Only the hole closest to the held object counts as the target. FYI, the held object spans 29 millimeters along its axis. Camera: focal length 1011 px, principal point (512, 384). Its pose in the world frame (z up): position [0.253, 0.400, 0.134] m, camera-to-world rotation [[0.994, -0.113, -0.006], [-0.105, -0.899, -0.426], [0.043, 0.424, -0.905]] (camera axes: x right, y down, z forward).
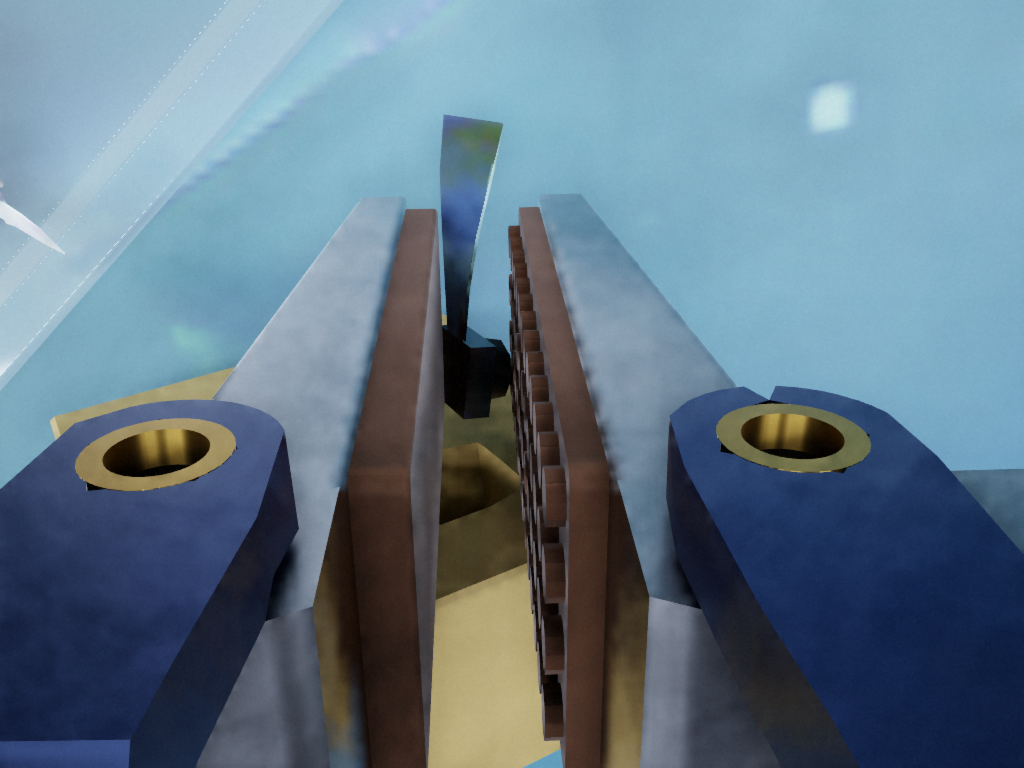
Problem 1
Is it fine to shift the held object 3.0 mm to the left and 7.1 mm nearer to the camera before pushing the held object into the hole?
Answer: No. Tilt the held object's tail end 11 deg to the left and 3 deg nearer to the camera, pivoting on its leading end. Then make that move, and push it straight in.
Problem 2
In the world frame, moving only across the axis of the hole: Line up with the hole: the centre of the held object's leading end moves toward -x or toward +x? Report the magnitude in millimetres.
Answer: 2.5 mm -x
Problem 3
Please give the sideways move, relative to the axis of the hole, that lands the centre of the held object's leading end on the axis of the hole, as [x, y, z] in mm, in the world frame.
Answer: [-2.5, 0.0, 7.2]
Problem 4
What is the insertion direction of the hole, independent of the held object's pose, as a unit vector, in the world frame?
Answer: [-0.02, -1.00, 0.00]
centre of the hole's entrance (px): (451, 480)
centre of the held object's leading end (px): (471, 404)
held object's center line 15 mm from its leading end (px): (483, 262)
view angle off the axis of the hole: 60 deg
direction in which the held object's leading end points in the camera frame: [-0.09, 0.93, 0.36]
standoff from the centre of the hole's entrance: 4.5 mm
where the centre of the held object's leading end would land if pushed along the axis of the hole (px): (476, 442)
